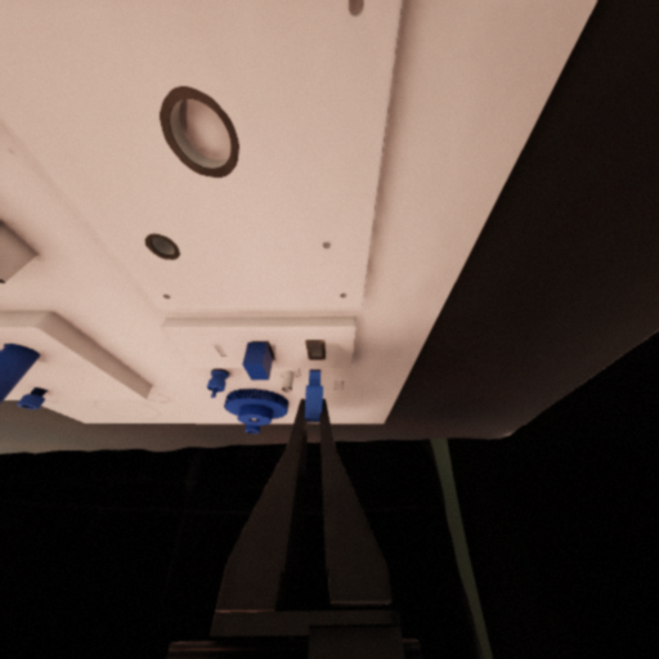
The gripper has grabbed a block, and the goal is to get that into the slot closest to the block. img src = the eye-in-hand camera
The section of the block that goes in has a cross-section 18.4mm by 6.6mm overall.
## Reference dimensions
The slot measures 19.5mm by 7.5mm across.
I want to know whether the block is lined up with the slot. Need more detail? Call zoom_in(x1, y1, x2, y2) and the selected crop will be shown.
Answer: zoom_in(250, 320, 380, 450)
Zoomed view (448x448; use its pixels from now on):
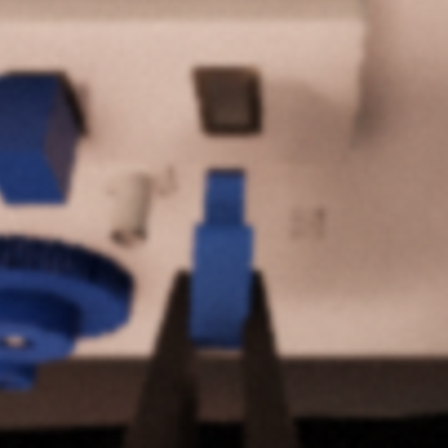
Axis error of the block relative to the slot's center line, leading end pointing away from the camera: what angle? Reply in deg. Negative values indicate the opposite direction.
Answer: -8.1
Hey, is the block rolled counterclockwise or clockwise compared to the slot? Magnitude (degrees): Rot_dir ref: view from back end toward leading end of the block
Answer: 6.3 degrees clockwise
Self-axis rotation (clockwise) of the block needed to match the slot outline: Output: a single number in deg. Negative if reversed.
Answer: -6.3
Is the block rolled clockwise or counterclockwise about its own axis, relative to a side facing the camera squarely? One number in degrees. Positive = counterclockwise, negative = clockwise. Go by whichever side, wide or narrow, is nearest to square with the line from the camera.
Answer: -1.8
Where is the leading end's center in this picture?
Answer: (223, 187)
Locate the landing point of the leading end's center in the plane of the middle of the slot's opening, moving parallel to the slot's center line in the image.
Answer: (228, 86)
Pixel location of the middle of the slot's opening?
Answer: (229, 103)
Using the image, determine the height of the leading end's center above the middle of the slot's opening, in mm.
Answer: 21
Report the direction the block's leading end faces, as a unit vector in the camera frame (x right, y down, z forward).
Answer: [0.01, -0.87, 0.49]
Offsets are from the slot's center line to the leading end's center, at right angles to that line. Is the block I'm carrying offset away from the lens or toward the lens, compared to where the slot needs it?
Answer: It's offset toward the lens.
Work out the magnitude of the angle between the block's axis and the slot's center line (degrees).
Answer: 8.1
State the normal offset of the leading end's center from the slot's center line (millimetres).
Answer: 6
